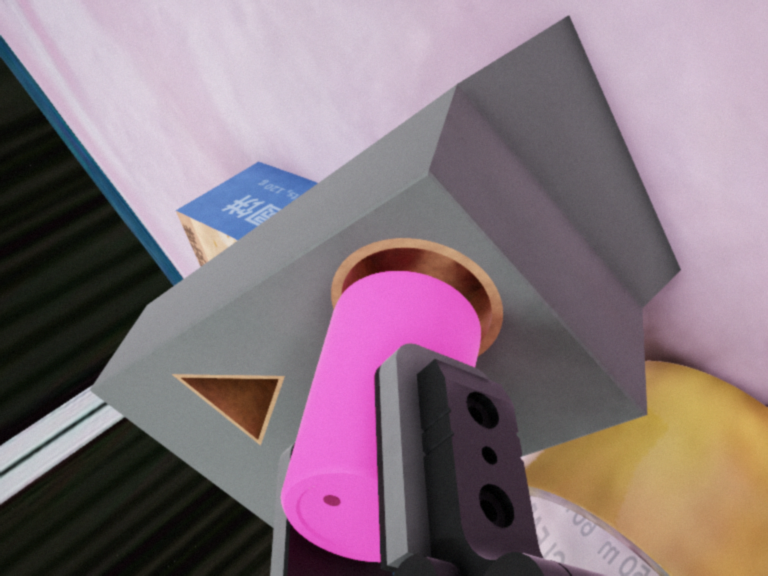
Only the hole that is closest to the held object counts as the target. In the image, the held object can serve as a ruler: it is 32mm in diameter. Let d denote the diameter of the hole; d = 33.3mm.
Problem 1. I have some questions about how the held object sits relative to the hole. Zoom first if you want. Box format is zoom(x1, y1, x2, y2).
zoom(280, 146, 710, 576)
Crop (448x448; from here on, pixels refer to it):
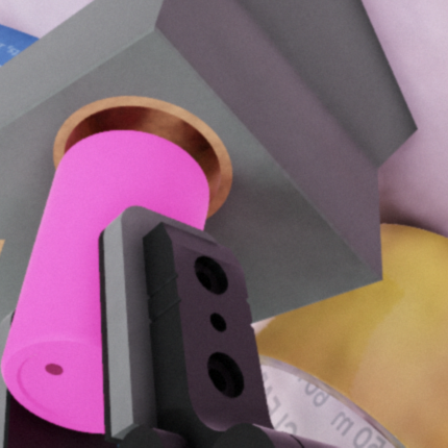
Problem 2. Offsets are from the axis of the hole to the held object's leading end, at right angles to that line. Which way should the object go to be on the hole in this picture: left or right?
right
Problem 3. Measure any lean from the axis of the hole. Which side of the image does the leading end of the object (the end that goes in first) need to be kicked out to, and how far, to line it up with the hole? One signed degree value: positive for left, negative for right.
-2°
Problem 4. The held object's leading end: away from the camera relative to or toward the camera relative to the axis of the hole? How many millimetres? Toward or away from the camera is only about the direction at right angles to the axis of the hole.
away, 1.6 mm
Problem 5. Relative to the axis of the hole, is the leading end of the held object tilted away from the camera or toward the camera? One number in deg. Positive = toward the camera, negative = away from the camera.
-1
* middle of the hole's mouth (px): (140,169)
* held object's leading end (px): (131,190)
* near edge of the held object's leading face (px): (147,132)
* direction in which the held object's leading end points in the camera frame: [0.18, -0.64, 0.75]
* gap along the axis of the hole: 5.2 mm
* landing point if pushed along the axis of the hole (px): (136,173)
